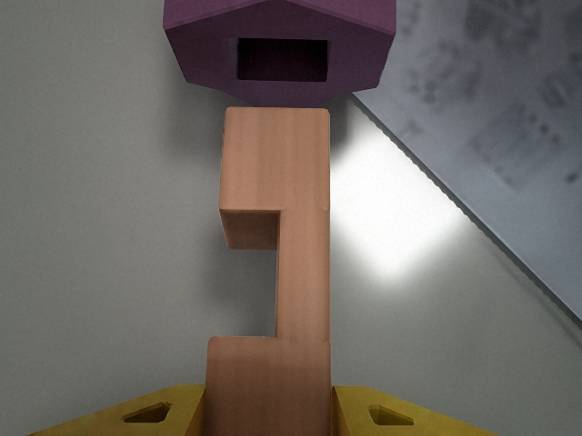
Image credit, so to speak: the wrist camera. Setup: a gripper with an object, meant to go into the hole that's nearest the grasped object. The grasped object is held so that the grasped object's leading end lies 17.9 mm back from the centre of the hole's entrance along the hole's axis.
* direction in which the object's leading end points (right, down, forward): [0.02, -0.91, 0.41]

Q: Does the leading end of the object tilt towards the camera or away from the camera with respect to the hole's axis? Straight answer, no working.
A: away

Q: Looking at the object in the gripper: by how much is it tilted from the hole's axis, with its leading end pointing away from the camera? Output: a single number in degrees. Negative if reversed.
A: 14

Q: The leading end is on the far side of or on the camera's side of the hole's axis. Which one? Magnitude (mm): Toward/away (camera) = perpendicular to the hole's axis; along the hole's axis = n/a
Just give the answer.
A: camera's side, 6.8 mm

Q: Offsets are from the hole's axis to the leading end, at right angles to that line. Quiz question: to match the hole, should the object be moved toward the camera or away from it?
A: Away from it
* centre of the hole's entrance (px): (280, 61)
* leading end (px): (278, 133)

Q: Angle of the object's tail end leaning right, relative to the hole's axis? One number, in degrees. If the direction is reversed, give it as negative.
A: 0

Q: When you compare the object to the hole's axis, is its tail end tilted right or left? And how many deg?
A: 0°
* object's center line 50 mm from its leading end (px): (269, 403)

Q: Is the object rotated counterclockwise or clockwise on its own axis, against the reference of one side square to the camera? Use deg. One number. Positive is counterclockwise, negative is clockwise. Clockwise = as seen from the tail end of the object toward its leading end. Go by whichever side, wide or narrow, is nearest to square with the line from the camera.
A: 2
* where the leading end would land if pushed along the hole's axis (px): (281, 46)
